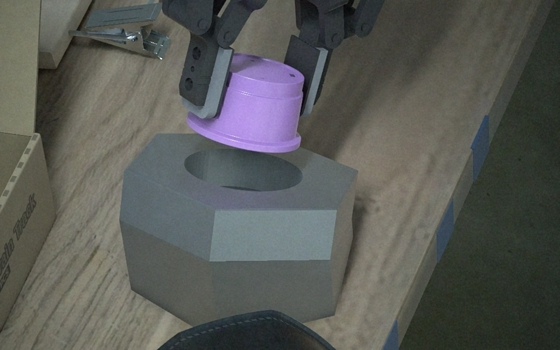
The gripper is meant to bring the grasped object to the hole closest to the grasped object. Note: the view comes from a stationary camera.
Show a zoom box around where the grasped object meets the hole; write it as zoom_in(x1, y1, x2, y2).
zoom_in(120, 0, 370, 250)
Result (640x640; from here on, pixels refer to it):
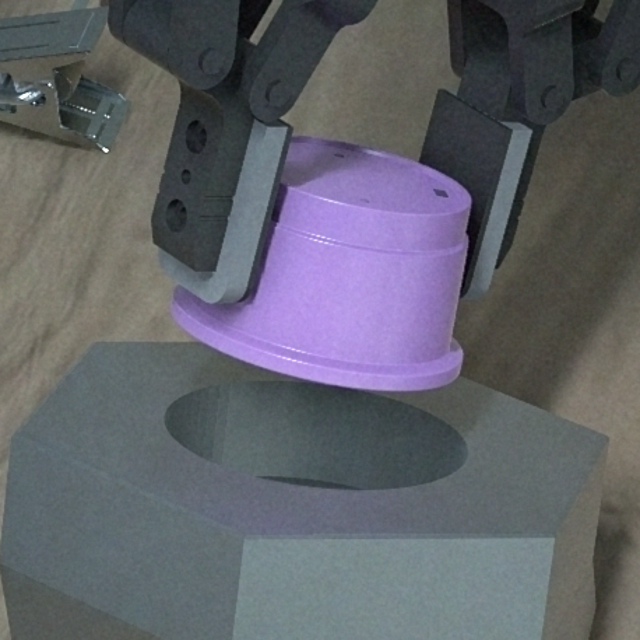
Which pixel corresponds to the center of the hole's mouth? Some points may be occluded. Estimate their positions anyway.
[316, 434]
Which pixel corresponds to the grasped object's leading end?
[314, 338]
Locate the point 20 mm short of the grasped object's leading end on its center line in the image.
[337, 242]
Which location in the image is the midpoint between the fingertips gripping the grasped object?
[325, 269]
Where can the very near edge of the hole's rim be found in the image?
[310, 486]
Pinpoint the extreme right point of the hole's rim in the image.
[468, 452]
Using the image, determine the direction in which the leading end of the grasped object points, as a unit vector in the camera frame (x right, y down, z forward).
[-0.22, 0.93, 0.29]
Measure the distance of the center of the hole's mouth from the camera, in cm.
111.9 cm
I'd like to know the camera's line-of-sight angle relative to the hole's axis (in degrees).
70
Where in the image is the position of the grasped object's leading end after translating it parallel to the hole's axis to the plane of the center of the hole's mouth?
[304, 428]
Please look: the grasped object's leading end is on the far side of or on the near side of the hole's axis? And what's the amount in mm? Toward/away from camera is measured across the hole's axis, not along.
2 mm to the far side
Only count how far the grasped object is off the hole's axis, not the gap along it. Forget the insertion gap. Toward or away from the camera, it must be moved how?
Toward the camera
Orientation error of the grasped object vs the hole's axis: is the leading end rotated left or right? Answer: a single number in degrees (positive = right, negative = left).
-6
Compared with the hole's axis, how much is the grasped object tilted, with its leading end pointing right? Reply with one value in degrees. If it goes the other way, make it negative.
-6
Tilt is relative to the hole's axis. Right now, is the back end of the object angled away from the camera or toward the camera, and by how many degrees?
Away from the camera, 3 degrees
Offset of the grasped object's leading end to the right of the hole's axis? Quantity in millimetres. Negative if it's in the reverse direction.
-3
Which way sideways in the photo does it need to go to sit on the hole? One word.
right
